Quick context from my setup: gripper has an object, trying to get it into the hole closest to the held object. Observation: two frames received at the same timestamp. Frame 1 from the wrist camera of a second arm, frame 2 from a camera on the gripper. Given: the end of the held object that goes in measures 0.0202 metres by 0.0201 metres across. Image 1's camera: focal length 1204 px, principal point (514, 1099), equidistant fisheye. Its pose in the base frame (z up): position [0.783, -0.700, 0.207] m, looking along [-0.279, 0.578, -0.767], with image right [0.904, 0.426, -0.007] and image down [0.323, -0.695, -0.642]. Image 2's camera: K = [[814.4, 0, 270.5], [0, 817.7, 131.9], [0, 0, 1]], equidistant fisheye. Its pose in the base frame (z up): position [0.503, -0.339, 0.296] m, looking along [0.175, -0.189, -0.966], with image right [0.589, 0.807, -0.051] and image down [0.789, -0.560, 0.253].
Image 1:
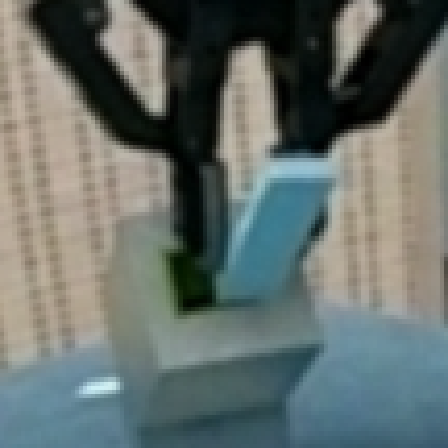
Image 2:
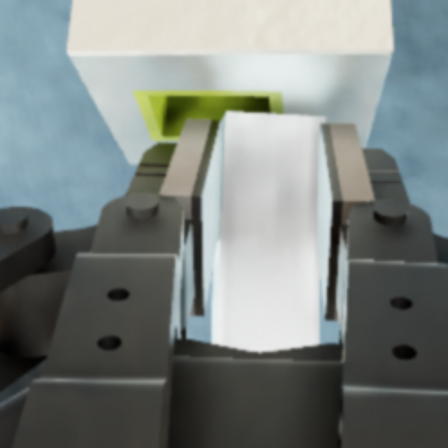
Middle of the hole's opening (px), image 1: (208, 277)
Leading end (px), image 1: (244, 276)
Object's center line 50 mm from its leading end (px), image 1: (282, 202)
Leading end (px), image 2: (268, 124)
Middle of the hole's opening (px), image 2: (212, 117)
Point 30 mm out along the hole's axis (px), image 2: (208, 264)
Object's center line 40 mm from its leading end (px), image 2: (268, 321)
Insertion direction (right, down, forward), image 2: [0.00, -0.94, 0.34]
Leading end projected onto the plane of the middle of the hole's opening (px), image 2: (268, 121)
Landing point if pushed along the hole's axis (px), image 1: (243, 277)

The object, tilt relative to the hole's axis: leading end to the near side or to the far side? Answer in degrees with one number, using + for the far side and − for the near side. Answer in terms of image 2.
1

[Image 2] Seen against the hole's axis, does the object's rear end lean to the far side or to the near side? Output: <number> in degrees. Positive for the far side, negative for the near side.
-1

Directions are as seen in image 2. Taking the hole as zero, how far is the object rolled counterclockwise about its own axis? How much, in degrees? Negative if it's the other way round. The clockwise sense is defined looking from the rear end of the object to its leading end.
-9

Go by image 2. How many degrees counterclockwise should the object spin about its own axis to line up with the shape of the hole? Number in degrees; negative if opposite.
9

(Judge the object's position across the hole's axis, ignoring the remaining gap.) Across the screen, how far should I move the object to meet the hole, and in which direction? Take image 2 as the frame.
11.5 mm to the left

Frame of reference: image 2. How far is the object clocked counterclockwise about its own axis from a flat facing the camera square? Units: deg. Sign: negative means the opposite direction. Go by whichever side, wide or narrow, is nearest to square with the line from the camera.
-8

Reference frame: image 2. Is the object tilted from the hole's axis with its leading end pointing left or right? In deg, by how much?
0 degrees

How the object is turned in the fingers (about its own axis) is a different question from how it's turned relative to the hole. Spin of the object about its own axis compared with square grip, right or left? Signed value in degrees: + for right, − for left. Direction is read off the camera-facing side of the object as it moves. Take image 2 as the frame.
9

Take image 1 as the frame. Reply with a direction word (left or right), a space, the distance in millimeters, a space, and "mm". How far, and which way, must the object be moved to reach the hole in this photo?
left 10.6 mm

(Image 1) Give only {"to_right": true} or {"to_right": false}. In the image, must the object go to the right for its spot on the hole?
{"to_right": false}

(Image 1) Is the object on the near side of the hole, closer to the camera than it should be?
No
